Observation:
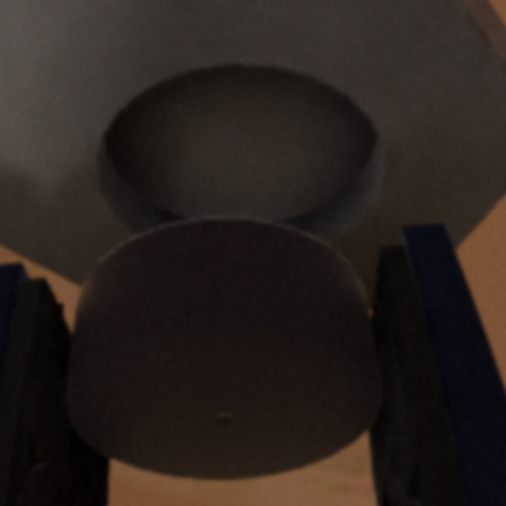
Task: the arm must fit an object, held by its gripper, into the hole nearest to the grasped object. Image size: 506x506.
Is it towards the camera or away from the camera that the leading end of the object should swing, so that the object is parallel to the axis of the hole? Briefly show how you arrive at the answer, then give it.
If it were straight, the object would be seen about 58° from end-on
It's seen about 53° from end-on
Its back end leans 58 - 53 = 5° towards the camera, so its leading end points away from the camera
Answer: towards
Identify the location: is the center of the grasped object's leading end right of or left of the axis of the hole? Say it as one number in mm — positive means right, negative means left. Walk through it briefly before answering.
Leading end at (222, 318), hole at (240, 178)
Gap along the axis ≈ 18.5 mm
Pushed straight in, it lands at (223, 177)
Its miss has a component of 17.3 px left
Scale that way ≈ 8.98 px/mm
Offset = 17.3 / 8.98 = 1.9 mm
Answer: -1.9
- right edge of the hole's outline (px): (384, 181)
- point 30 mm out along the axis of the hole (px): (242, 429)
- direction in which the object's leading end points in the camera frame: [-0.03, -0.82, 0.57]
